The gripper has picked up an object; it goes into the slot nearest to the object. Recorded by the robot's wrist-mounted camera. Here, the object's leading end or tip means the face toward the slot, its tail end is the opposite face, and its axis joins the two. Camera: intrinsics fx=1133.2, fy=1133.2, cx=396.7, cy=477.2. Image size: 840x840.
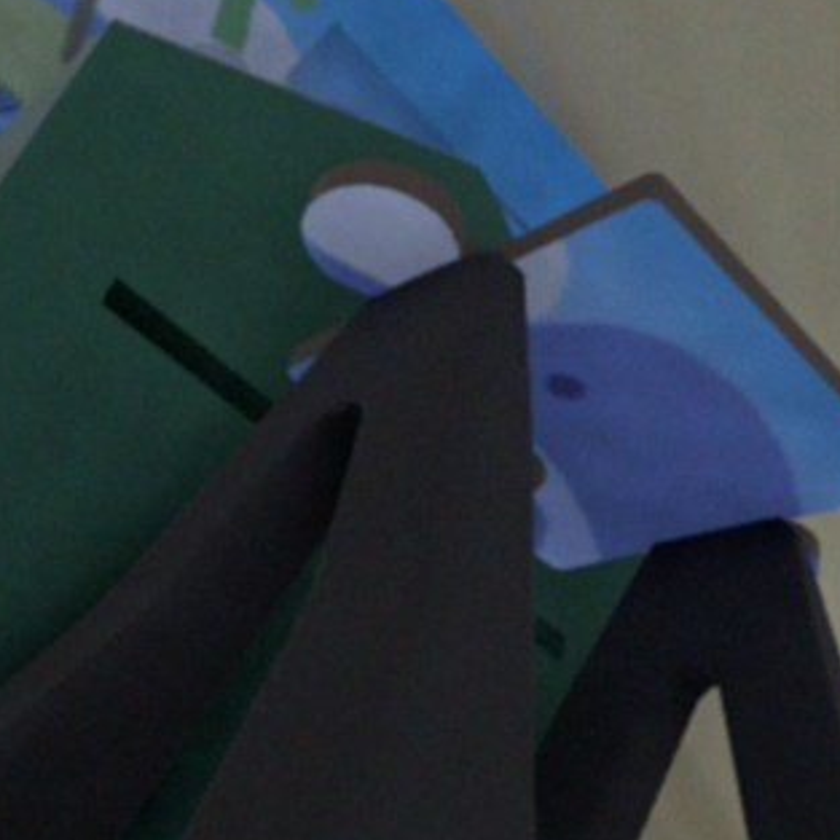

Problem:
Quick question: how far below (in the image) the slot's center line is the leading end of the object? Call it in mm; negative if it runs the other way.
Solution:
-0.2
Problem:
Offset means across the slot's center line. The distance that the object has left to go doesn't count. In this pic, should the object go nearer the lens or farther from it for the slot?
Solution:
Nearer
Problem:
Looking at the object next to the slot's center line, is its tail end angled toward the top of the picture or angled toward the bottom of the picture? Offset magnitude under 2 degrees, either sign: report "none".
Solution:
none
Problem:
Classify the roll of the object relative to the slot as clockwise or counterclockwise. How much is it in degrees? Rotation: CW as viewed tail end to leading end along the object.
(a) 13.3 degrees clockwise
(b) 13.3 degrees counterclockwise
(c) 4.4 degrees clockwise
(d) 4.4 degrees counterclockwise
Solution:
d
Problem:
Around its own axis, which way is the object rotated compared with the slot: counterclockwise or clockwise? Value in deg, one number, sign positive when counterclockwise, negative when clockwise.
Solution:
4.4
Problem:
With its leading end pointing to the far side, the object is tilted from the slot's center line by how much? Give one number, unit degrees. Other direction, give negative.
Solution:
0.2
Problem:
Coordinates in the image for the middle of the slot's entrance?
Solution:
[367, 494]
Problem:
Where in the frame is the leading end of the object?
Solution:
[436, 469]
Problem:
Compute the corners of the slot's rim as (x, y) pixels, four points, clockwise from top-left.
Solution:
[115, 275], [566, 637], [560, 663], [100, 303]
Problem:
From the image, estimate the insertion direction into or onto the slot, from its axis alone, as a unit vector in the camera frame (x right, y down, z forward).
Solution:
[-0.69, 0.24, 0.69]
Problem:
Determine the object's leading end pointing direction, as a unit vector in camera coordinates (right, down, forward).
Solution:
[-0.69, 0.23, 0.69]
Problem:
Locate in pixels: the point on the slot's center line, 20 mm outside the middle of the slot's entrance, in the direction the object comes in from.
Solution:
[515, 444]
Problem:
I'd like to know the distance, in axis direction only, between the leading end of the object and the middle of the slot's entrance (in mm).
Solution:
7.1
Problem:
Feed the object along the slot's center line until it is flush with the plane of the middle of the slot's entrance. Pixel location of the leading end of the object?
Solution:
[387, 485]
